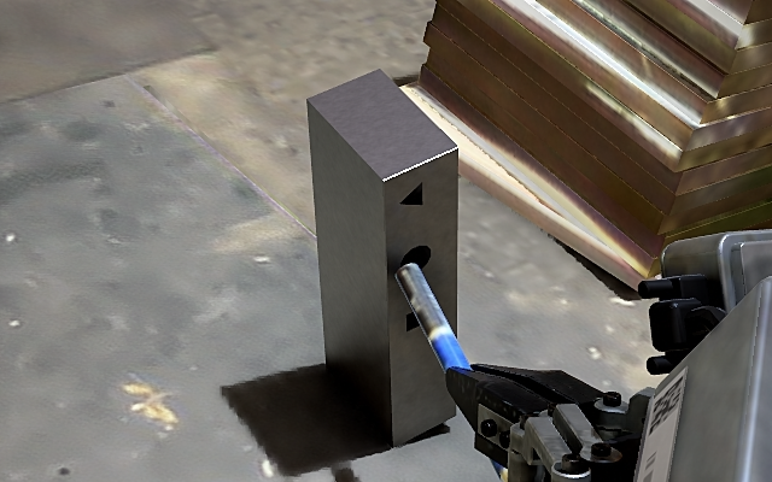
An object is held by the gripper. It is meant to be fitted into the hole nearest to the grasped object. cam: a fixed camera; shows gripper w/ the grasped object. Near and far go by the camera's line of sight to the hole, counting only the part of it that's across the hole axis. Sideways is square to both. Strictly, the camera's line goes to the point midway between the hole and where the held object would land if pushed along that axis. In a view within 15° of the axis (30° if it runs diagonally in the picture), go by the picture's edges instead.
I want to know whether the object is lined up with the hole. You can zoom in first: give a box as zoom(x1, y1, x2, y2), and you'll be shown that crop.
zoom(360, 220, 490, 350)
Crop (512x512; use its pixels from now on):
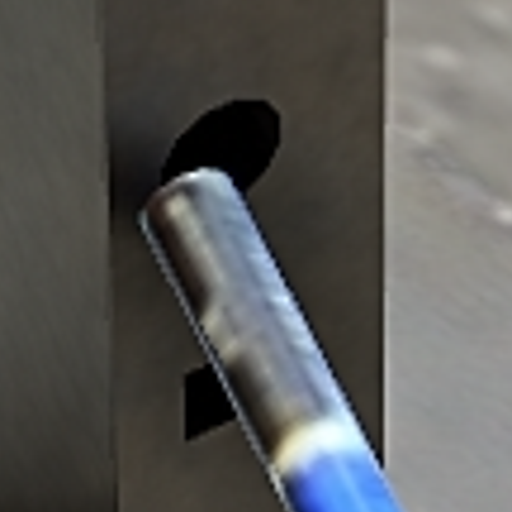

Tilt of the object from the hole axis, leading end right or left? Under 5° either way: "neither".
right

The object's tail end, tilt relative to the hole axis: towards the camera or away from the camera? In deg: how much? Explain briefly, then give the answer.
If it were straight, the object would be seen about 54° from end-on
It's seen about 61° from end-on
Its tail end leans 61 - 54 = 7° away from the camera, so its leading end points towards the camera
Answer: away, 7°

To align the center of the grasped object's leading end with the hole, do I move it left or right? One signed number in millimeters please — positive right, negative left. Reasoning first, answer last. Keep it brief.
Leading end at [185, 200], hole at [221, 156]
Gap along the axis ≈ 1.7 mm
Pushed straight in, it lands at [174, 188]
Its miss has a component of 56.4 px left
Scale that way ≈ 11.9 px/mm
Offset = 56.4 / 11.9 = 4.7 mm
Answer: 4.7

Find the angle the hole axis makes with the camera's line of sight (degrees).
53°

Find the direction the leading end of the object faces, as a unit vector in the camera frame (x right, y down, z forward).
[-0.40, -0.77, 0.50]

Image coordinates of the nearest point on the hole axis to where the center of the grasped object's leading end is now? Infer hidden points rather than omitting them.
[232, 168]

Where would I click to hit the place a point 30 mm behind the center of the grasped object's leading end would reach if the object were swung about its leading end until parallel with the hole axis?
[383, 422]
